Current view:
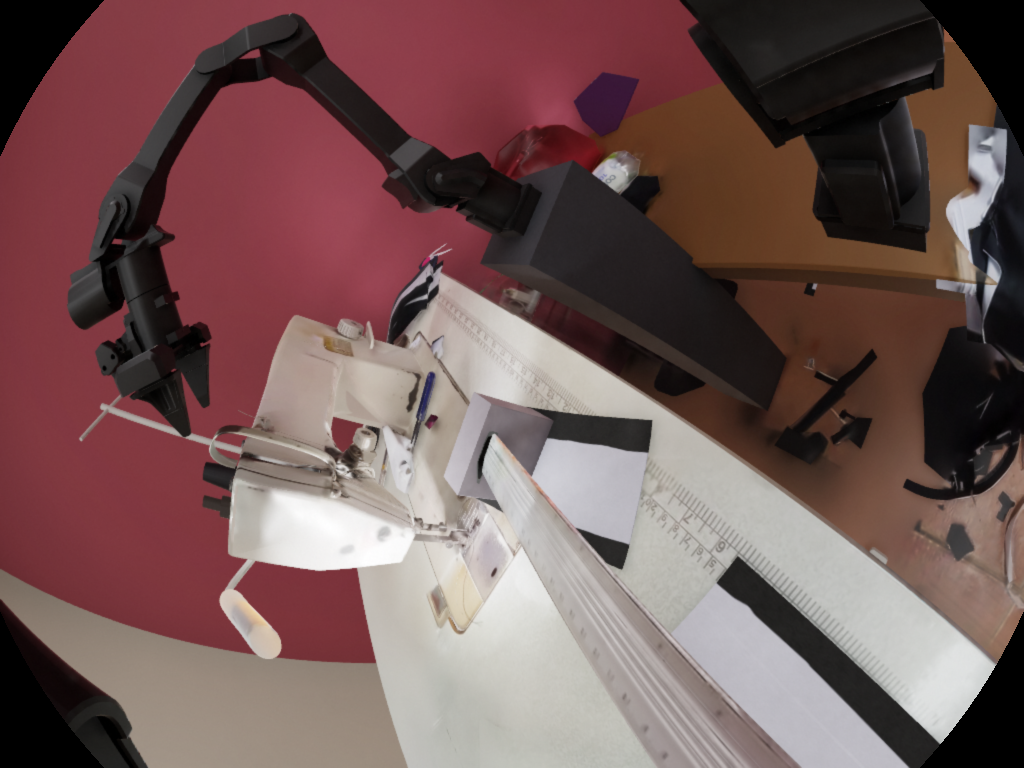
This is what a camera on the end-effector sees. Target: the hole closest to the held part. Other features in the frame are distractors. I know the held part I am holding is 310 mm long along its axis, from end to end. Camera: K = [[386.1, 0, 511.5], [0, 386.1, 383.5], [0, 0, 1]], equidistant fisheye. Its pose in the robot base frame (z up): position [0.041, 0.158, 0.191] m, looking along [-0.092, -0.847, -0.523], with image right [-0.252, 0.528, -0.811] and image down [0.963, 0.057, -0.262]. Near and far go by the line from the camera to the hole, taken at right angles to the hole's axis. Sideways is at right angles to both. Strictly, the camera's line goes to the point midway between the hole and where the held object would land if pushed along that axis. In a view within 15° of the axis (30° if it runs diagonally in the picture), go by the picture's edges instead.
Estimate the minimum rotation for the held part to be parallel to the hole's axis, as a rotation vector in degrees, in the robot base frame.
[-15, 3, -2]

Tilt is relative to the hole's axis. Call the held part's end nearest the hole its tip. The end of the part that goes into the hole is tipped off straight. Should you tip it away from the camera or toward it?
toward

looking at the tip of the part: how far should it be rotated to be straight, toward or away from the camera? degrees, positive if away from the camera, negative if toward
-14°

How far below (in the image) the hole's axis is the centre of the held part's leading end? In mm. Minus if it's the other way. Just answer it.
-4.5

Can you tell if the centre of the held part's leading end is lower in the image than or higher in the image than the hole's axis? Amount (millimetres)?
higher, 4.5 mm

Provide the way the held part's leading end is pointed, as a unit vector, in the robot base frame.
[-0.16, -0.95, -0.26]
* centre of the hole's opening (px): (483, 457)
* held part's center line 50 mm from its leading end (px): (504, 478)
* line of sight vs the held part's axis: 21°
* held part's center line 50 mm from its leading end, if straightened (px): (522, 484)
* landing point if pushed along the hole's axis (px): (484, 449)
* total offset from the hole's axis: 6.2 mm
